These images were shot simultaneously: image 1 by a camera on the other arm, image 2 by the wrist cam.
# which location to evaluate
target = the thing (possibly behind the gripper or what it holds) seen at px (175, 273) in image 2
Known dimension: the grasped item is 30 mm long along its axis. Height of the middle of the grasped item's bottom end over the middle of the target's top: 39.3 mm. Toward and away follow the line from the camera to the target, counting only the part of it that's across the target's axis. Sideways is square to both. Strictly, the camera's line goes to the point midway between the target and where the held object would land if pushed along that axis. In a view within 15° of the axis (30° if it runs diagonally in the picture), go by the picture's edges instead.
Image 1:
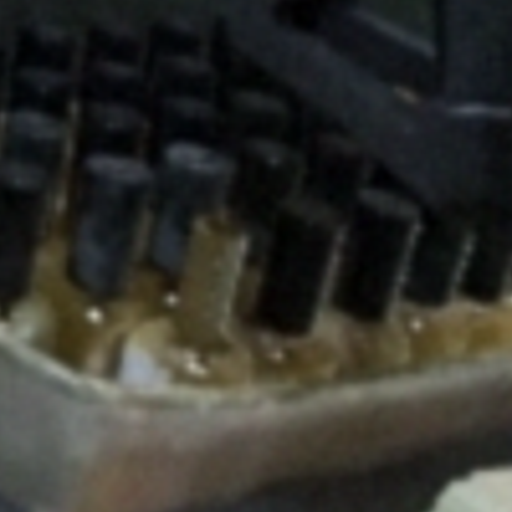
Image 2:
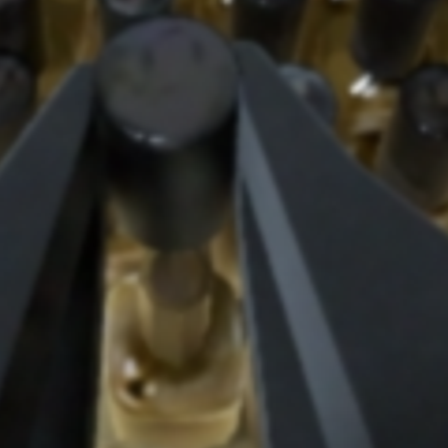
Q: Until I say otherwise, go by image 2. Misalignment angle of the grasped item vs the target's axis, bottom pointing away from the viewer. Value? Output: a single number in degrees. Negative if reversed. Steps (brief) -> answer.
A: If it were straight, the grasped item would be seen about 24° from end-on
It's seen about 23° from end-on
Its rear end leans 24 - 23 = 1° toward the viewer, so its bottom points away from the viewer
Answer: 1
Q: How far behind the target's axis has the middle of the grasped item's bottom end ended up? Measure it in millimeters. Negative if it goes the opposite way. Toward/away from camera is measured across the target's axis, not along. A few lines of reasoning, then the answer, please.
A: Image 2: bottom at (173, 191), target at (175, 273)
Image 1: bottom at (272, 71), target at (221, 228)
Let g be the gap along the axis, d the offset away from image 2's camera, and s the offset to the right in image 2
s ≈ -0.5 mm
In image 2 it looks 9.3 mm out along the axis: 0.34 g + 0.94 d = 9.3
In image 1 it looks 35.5 mm out along the axis: 0.93 g + 0.24 d + 0.27 s = 35.5
Solving: g = 39.4 mm, d = -4.4 mm
Answer: -4.4
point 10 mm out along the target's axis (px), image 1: (230, 187)
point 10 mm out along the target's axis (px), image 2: (176, 248)
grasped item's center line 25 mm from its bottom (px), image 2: (167, 95)
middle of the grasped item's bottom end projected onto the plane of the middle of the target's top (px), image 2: (171, 302)
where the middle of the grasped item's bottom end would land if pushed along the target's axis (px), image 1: (233, 237)
